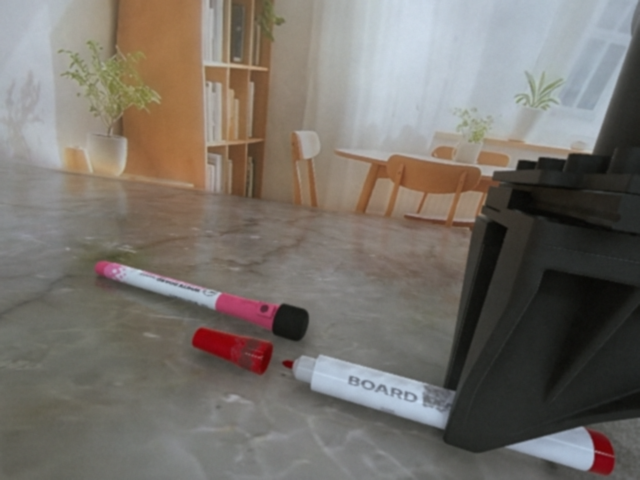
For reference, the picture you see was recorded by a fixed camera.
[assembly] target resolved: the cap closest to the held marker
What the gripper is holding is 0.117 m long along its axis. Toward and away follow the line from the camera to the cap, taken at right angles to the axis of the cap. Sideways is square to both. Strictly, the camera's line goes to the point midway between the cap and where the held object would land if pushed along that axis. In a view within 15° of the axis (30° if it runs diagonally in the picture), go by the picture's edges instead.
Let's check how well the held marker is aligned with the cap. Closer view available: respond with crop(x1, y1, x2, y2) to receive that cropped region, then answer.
crop(240, 330, 350, 440)
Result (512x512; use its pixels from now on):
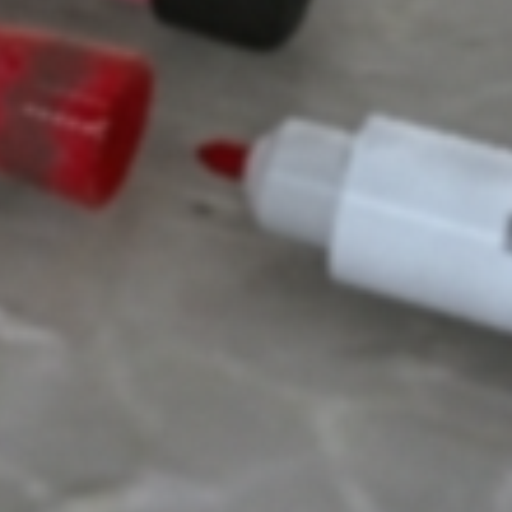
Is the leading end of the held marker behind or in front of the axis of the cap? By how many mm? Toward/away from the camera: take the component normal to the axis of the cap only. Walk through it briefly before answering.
Leading end at (195, 150), cap at (123, 134)
Gap along the axis ≈ 6.8 mm
Pushed straight in, it lands at (126, 128)
Its miss has a component of 1.3 px away from the viewer
Scale that way ≈ 3.11 px/mm
Offset = 1.3 / 3.11 = 0.4 mm
=> 0.4 mm behind
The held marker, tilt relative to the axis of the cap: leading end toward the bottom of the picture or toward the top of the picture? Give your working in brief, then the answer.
Leading end at (195, 150)
20 mm back along its center line: (406, 210)
If it were straight, that would be at (405, 216)
The difference has a component of 6.7 px toward the top of the picture
At about 12.27 px/mm, that's 6.7 / 12.27 = 0.5 mm
Its rear end leans asin(0.5 / 20) = 1° that way, so its leading end points toward the bottom of the picture
=> down
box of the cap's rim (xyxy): [91, 64, 152, 206]
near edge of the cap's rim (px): (103, 128)
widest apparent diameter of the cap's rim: 149 px
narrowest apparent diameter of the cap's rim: 39 px
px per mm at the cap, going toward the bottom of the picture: 11.8
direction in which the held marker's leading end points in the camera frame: [-0.96, -0.18, 0.22]
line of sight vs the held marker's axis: 75°
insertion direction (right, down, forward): [-0.95, -0.21, 0.23]
